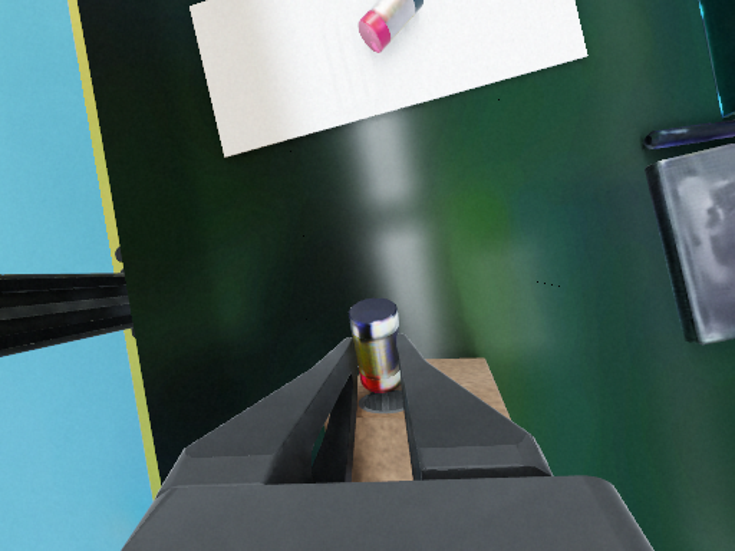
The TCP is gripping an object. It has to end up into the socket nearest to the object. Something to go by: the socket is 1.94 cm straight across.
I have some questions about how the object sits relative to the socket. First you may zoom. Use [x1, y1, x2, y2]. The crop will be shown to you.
[300, 280, 480, 460]
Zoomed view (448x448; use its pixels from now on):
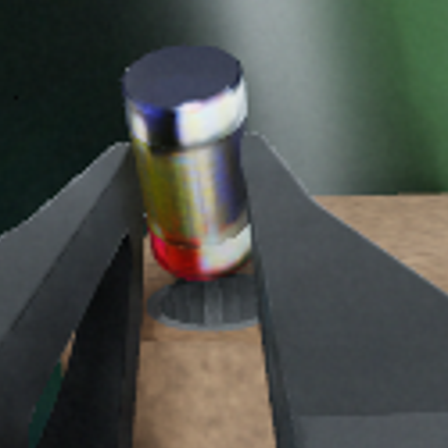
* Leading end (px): x=205, y=241
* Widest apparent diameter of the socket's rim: 120 px
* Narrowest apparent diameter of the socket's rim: 48 px
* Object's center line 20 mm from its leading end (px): x=191, y=146
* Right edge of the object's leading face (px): x=261, y=234
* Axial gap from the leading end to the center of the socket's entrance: 7.9 mm
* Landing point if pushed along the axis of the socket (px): x=209, y=287
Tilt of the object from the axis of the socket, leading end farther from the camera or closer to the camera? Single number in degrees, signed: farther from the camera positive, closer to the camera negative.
25
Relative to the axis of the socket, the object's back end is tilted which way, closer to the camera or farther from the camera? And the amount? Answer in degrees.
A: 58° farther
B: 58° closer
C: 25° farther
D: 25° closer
D
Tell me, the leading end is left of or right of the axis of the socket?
Left
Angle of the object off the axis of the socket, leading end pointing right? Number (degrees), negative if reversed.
3
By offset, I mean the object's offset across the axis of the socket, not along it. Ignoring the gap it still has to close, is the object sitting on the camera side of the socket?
No
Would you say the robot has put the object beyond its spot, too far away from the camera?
Yes
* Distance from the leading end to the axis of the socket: 6.0 mm
